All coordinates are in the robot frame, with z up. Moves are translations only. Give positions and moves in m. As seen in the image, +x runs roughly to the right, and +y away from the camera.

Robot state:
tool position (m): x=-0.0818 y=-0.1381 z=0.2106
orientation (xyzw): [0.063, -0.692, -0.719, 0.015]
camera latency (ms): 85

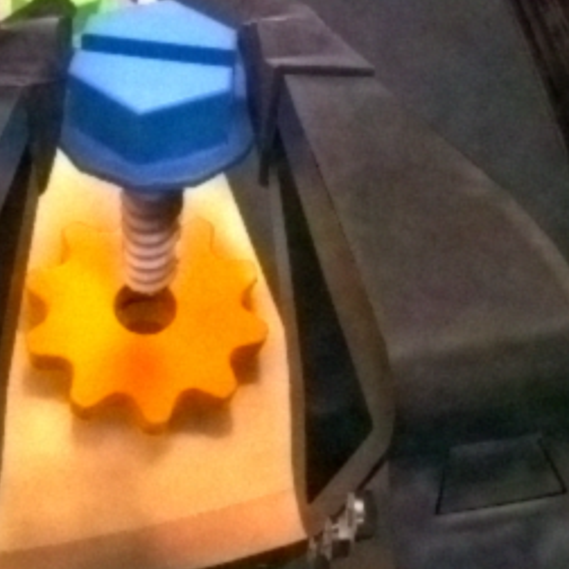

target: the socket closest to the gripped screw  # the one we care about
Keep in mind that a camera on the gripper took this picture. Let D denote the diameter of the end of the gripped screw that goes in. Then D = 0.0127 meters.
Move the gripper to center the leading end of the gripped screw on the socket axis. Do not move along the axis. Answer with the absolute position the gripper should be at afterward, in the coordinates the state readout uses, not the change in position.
x=-0.0814 y=-0.1381 z=0.2106
